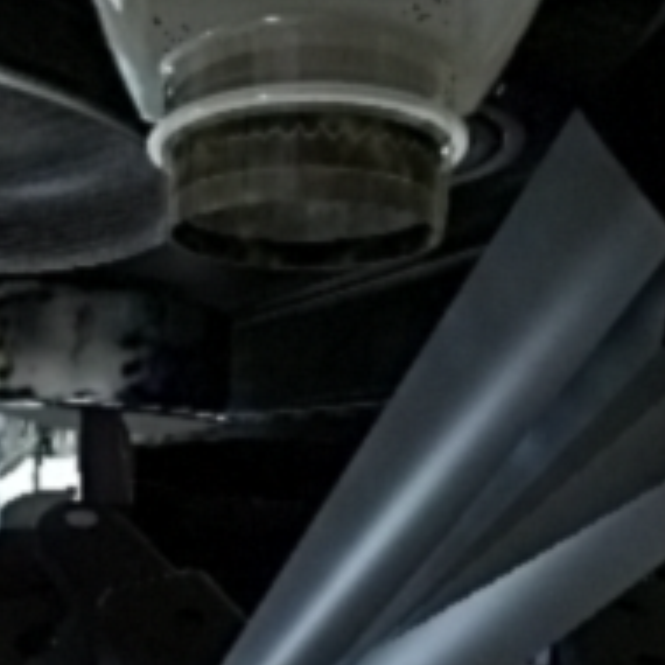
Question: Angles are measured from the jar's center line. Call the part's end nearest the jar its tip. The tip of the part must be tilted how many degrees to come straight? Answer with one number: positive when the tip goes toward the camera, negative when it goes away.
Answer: -12°
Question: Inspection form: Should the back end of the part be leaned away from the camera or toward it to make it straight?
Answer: The back end should be leaned 12° toward the camera.
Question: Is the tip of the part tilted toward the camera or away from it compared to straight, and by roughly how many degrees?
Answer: Toward the camera, 12°
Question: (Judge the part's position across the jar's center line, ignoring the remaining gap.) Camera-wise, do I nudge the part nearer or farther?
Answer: farther
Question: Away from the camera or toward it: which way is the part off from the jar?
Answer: toward
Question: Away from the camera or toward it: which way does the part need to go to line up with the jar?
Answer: away
